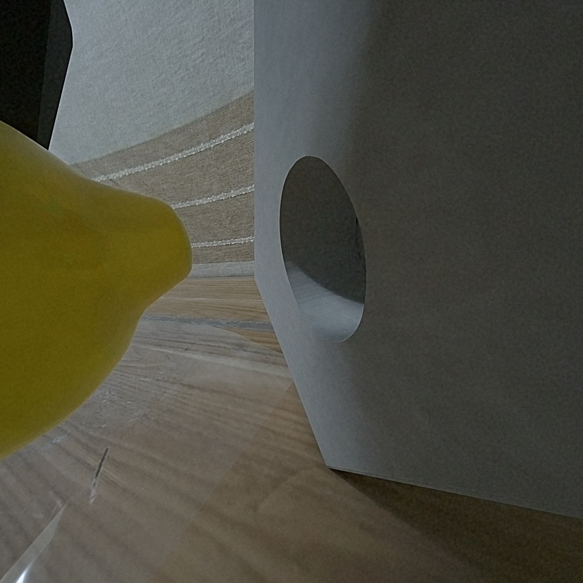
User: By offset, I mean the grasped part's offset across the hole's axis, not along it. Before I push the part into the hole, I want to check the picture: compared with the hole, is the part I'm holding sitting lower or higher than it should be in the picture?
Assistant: higher
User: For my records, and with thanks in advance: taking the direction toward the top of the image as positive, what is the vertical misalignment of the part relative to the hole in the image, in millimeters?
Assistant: +11.0 mm
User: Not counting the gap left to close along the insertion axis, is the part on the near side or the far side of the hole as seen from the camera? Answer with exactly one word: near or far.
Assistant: near
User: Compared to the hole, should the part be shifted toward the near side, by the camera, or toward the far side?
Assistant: Toward the far side, 17.6 mm.
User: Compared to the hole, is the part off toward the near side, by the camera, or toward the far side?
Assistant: Toward the near side, 17.6 mm.
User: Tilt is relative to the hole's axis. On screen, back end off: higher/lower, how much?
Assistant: Lower, 3°
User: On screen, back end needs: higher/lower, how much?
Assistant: Higher, 3°
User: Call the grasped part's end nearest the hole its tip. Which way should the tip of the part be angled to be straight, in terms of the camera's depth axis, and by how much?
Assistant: Toward the camera, 10°
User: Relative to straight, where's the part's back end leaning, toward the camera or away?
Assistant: It's leaning toward the camera.
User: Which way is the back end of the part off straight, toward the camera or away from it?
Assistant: Toward the camera, by 10°.
